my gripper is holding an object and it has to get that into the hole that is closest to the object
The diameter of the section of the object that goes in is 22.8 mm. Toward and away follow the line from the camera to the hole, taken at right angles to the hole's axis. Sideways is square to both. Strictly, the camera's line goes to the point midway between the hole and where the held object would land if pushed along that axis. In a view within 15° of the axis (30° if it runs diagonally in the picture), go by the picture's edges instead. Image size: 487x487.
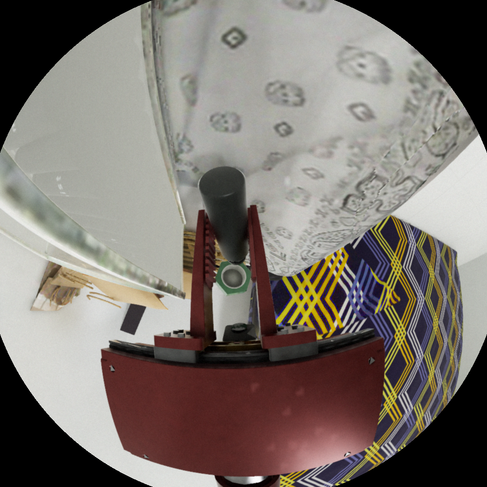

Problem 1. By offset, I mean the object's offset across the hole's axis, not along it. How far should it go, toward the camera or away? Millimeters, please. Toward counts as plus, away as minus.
+8.1 mm
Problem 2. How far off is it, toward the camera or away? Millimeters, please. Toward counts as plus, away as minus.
-8.1 mm
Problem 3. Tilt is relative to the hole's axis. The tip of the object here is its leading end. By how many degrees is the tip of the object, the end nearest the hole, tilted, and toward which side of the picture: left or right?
15° to the right
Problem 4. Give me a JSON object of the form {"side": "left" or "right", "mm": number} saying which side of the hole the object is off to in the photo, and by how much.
{"side": "left", "mm": 6.2}
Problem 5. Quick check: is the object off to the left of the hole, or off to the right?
It's off to the left.
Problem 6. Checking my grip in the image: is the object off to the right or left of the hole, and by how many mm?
Left, 6.2 mm
